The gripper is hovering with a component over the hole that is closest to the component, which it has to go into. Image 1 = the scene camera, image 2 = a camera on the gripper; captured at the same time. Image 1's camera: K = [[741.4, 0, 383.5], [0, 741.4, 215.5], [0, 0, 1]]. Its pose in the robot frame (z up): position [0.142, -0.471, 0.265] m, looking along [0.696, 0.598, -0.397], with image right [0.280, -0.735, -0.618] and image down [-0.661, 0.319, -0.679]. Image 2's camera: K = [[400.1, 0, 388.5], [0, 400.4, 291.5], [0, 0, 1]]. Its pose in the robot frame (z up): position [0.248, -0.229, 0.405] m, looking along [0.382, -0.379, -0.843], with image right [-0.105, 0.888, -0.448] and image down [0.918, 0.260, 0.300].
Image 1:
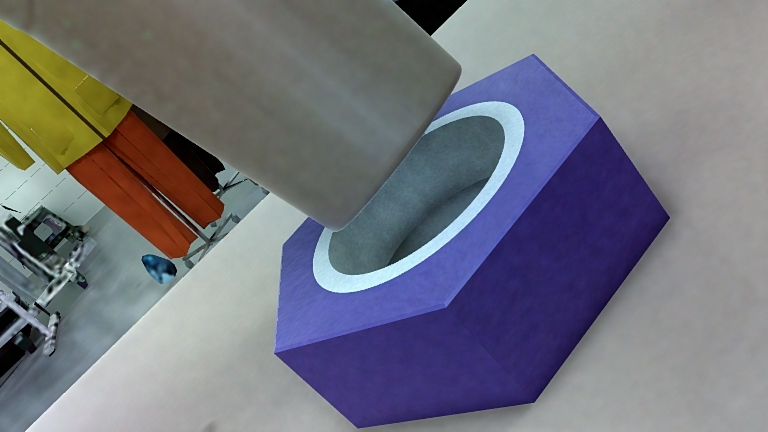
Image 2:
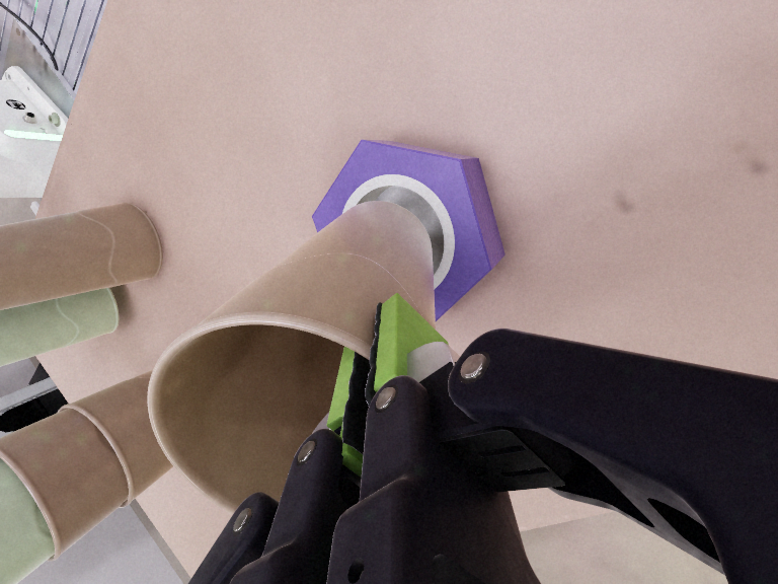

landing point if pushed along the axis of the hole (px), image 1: (421, 178)
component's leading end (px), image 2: (380, 251)
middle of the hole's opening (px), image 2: (393, 240)
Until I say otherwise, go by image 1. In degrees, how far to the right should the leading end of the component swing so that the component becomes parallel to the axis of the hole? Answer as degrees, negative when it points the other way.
-11
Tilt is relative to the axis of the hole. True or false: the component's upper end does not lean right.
true
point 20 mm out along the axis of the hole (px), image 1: (373, 147)
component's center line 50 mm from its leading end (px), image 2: (364, 284)
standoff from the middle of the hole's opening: 12 mm
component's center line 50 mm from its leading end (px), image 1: (273, 53)
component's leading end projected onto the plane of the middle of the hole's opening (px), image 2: (389, 247)
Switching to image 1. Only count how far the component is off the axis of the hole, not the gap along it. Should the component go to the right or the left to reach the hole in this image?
The left
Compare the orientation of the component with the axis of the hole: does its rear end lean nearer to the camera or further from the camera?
further
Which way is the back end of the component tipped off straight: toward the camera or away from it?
The back end is tipped away from the camera.
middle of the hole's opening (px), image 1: (412, 191)
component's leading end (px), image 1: (399, 151)
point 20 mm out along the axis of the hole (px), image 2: (379, 246)
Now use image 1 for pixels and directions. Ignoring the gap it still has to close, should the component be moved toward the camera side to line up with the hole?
Yes
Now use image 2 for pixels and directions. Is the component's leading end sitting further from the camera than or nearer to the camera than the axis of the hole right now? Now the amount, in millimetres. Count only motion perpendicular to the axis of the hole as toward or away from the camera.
further, 5 mm
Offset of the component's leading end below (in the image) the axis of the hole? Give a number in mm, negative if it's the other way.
3
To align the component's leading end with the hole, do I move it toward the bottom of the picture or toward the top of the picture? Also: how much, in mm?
up, 3 mm
